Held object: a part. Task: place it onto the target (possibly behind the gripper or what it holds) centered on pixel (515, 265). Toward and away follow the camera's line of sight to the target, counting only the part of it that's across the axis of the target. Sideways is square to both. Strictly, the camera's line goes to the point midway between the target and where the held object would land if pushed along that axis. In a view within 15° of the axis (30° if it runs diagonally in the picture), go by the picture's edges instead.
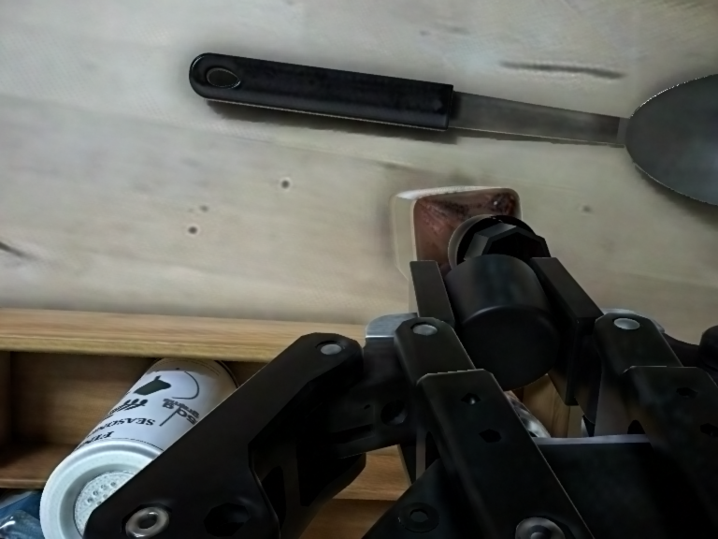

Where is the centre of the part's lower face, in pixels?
(487, 296)
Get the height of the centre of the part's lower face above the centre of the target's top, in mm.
14.7 mm
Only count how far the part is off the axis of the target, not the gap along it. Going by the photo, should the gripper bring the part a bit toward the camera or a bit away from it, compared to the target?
A bit away from the camera, 7.2 mm.
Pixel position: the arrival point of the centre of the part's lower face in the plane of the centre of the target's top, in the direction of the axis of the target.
(473, 286)
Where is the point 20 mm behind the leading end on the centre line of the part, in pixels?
(504, 351)
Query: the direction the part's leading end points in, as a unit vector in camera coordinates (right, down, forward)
[-0.03, -0.59, 0.81]
